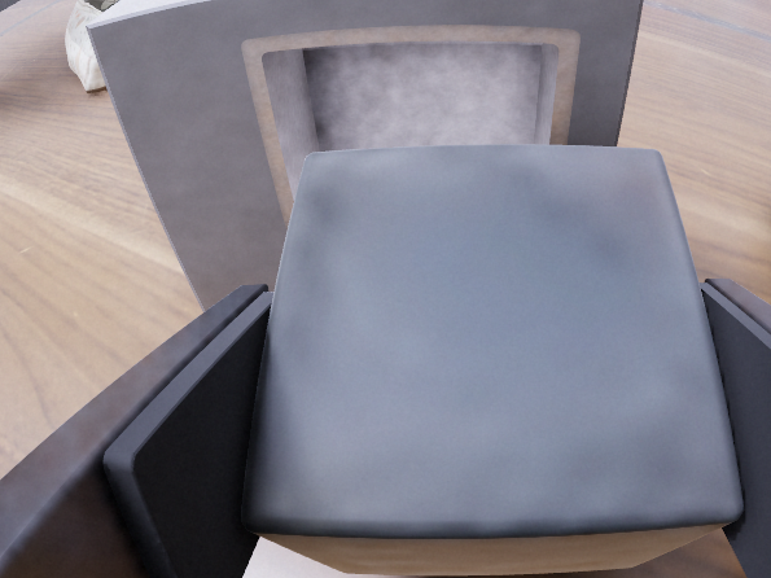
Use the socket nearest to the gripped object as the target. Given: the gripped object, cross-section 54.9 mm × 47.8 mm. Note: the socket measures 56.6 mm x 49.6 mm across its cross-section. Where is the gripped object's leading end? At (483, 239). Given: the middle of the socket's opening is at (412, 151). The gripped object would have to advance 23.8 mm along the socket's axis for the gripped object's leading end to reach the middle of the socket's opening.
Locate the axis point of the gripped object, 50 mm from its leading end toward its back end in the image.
(490, 520)
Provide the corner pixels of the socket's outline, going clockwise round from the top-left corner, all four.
(260, 52), (559, 44), (538, 240), (304, 241)
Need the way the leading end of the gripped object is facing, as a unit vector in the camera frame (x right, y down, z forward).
[-0.02, -0.89, 0.46]
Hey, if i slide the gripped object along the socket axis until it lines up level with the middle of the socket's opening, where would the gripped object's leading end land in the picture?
(482, 166)
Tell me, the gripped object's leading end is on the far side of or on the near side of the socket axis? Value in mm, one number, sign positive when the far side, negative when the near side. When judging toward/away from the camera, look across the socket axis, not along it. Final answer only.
3
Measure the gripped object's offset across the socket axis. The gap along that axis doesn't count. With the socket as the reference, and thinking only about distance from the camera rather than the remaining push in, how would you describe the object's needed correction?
Closer to the camera
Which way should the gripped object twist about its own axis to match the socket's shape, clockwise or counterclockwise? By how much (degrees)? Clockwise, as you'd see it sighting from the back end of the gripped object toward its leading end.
Clockwise, 1.2°
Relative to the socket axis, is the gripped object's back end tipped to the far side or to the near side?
Far side
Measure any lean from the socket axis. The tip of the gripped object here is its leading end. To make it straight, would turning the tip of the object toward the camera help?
No
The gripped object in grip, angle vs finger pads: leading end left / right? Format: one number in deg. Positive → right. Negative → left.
-0.1
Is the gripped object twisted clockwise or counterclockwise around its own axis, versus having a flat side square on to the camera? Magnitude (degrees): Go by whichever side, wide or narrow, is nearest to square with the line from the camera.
Clockwise, 1.2°
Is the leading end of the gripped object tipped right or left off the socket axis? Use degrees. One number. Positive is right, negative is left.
-1.8
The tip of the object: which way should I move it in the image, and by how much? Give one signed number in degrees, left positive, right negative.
-1.8°
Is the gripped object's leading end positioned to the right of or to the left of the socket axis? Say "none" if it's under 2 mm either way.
Right
